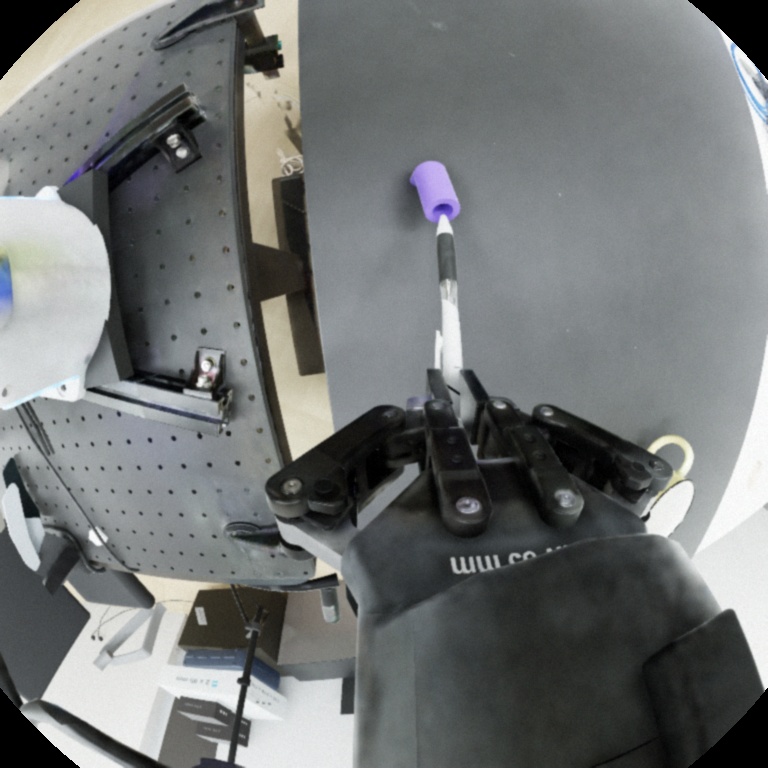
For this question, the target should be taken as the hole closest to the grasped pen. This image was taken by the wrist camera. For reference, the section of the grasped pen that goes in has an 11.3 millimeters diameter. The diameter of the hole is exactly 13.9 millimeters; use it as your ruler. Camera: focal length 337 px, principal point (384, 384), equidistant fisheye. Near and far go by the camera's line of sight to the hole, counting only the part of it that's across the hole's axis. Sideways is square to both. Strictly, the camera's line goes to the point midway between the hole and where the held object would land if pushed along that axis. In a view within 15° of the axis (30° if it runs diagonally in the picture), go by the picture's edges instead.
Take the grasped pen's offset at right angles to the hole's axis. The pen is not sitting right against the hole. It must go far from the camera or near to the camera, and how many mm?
Near to the camera, by 2.5 mm.

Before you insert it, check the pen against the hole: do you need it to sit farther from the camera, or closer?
Closer

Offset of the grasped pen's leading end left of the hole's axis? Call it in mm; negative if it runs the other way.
+0.7

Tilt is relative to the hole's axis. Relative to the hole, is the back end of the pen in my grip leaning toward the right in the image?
No

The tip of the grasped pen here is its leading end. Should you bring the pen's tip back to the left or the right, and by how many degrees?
The left, 9°
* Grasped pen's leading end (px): (443, 216)
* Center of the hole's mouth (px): (442, 211)
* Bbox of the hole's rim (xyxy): [432, 203, 453, 218]
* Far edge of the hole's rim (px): (444, 217)
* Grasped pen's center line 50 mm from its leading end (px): (448, 279)
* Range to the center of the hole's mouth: 22.8 cm
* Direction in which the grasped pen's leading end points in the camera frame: [0.03, -0.97, 0.25]
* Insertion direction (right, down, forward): [-0.13, -0.95, 0.27]
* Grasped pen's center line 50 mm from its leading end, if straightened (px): (462, 278)
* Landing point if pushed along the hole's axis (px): (442, 213)
